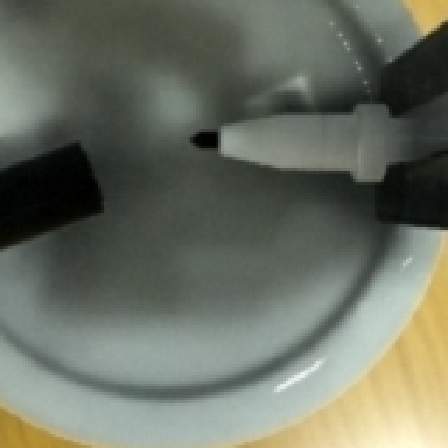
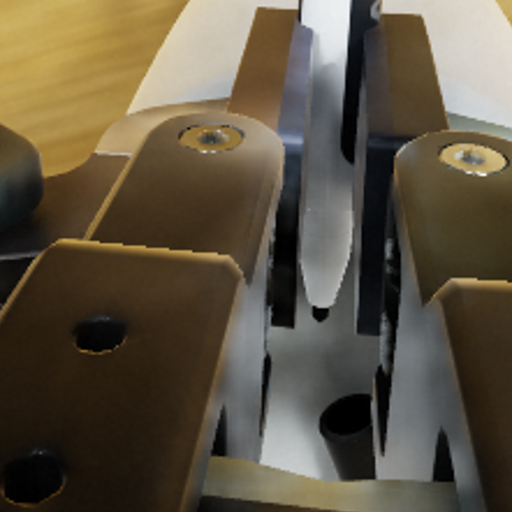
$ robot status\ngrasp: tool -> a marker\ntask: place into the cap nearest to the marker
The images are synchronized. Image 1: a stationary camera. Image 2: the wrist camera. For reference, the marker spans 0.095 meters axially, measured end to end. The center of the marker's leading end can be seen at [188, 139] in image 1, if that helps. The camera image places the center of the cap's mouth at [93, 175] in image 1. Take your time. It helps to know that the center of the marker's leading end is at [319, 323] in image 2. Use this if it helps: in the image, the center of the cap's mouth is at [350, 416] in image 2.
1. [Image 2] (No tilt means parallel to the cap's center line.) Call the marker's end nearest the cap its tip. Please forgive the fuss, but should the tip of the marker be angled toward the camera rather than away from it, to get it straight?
Yes
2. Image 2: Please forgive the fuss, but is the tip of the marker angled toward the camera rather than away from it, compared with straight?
No
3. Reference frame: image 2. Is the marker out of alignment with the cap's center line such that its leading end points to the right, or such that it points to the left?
Left
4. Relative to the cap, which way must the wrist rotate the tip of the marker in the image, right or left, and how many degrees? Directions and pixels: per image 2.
Right, 20 degrees
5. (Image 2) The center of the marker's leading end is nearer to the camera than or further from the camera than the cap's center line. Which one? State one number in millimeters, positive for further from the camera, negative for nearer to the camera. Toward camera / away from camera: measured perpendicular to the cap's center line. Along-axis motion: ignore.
4
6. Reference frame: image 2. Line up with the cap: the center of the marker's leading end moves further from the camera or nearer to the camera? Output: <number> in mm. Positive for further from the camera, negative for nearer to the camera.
-4
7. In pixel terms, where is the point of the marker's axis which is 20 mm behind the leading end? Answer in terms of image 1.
[346, 142]
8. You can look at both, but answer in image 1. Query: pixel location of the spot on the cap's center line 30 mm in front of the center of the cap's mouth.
[317, 91]
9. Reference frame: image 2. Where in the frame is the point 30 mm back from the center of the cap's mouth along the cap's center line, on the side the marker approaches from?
[278, 231]
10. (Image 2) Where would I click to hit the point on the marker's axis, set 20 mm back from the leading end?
[327, 201]
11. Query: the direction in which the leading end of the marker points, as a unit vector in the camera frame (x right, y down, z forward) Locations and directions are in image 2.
[0.00, 0.92, 0.38]
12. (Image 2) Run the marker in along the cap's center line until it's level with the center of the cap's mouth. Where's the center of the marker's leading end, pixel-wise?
[349, 399]
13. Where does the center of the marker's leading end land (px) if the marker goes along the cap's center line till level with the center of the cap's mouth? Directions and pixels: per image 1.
[94, 175]
